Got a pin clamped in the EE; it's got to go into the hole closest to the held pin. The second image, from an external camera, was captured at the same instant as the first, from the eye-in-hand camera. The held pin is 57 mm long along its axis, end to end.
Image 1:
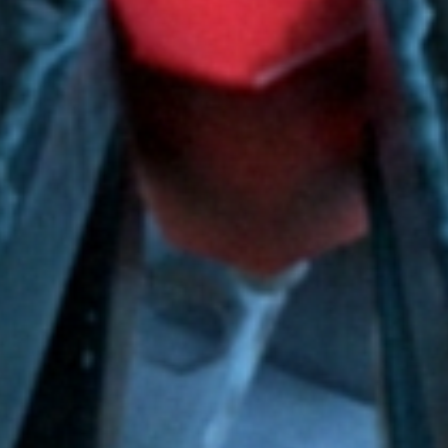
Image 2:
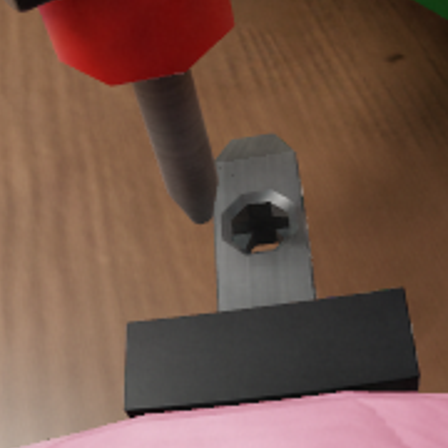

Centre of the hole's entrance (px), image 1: (181, 311)
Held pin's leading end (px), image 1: (267, 279)
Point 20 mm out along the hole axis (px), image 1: (170, 227)
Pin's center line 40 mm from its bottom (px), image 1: (254, 70)
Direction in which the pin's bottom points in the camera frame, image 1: [0.08, 0.45, 0.89]
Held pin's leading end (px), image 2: (202, 216)
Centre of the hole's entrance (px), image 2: (259, 221)
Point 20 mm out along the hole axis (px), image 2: (231, 104)
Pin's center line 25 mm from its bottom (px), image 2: (152, 46)
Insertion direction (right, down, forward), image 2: [0.22, 0.65, 0.73]
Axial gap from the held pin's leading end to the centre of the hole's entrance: 6.5 mm
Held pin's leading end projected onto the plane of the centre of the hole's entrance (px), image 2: (212, 248)
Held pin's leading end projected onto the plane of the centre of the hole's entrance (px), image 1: (267, 304)
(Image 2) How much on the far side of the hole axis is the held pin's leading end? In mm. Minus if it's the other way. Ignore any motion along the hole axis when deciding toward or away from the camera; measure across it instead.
-2.0
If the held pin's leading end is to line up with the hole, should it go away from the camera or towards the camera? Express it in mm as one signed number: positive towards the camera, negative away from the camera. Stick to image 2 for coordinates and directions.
-2.0
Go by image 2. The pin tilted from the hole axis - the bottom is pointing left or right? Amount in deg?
Left, 1°
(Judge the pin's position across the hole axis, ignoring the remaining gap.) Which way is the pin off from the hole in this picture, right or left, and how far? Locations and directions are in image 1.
Right, 6.4 mm
